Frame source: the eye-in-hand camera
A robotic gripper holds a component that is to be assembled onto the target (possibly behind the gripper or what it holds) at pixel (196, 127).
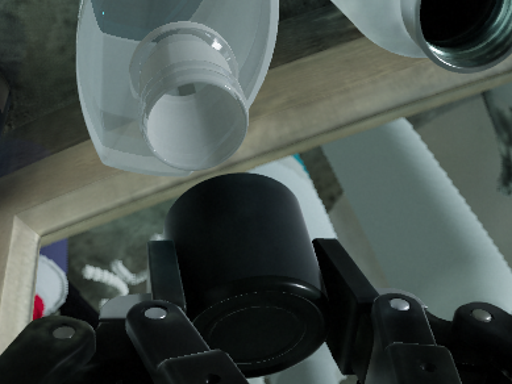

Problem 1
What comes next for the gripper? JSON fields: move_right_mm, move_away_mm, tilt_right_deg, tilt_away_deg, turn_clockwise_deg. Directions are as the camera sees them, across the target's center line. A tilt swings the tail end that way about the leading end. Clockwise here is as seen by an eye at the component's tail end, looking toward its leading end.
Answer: {"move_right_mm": -3.4, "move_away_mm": -16.5, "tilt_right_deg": 2, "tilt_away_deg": -4, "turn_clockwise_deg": 0}
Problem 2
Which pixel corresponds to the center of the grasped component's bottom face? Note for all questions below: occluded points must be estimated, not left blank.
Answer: (233, 226)
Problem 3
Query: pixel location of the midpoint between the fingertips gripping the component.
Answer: (239, 268)
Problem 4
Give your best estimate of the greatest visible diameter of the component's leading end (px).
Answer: 140
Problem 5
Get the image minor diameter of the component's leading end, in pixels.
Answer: 99
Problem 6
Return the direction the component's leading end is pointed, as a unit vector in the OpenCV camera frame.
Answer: [-0.05, -0.74, 0.68]
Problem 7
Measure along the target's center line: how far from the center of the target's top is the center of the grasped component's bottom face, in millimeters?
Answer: 32.7 mm
